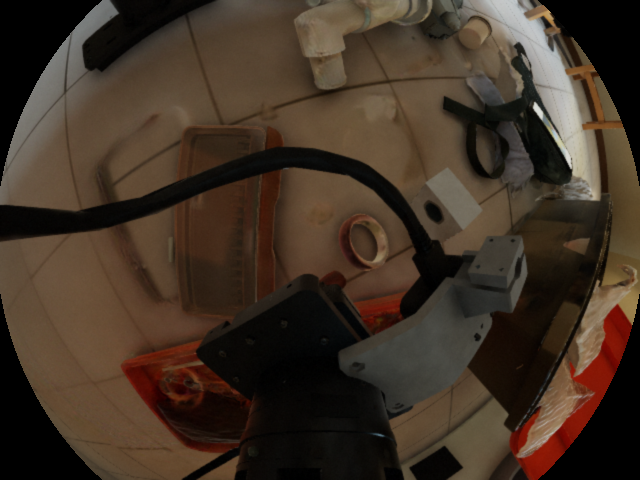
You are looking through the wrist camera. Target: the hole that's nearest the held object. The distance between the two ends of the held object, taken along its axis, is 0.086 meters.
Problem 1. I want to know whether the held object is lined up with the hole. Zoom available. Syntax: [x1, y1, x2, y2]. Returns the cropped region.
[290, 120, 480, 310]
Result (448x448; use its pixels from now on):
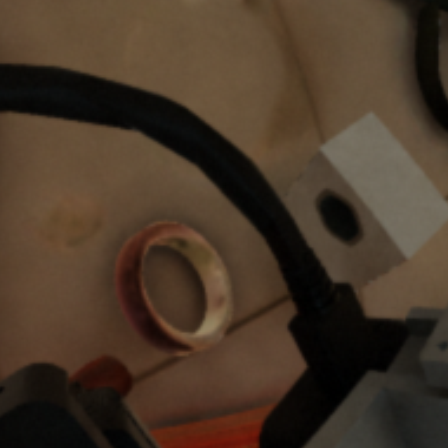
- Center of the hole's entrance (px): (338,218)
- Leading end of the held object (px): (125,366)
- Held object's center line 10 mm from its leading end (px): (103,384)
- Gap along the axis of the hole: 101 mm
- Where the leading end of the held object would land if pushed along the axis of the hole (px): (327,217)
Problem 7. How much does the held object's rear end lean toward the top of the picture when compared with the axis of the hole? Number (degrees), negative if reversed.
-5.3
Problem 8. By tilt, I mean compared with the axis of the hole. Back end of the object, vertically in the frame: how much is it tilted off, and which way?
5.3°, down
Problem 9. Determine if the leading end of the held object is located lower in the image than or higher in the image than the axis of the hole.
Higher
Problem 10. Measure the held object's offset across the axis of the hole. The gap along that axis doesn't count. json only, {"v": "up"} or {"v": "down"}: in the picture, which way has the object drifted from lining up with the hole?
{"v": "up"}
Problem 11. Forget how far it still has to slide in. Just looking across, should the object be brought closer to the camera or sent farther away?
closer
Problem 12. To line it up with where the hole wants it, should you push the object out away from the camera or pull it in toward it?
Pull in
